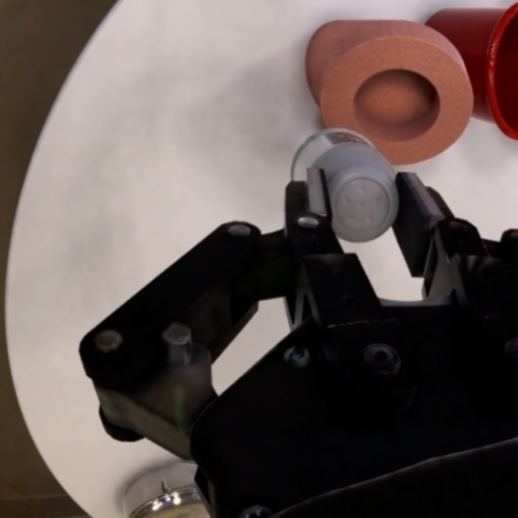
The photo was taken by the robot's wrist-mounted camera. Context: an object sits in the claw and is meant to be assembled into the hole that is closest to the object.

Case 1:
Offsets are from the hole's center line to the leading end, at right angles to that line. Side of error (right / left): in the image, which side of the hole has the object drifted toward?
Left

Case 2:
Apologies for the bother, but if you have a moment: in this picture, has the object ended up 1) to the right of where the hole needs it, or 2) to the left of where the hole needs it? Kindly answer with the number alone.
2

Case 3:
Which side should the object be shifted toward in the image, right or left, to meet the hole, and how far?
Right, 31.3 mm

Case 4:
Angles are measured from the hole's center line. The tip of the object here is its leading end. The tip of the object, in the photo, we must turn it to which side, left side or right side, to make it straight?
right

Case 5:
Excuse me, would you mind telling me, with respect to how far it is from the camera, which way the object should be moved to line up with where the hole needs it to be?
Nearer the camera

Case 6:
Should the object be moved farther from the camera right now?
No

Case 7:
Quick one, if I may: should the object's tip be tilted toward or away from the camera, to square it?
Toward

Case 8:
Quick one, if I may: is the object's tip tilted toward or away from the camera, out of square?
Away

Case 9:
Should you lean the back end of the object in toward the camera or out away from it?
away
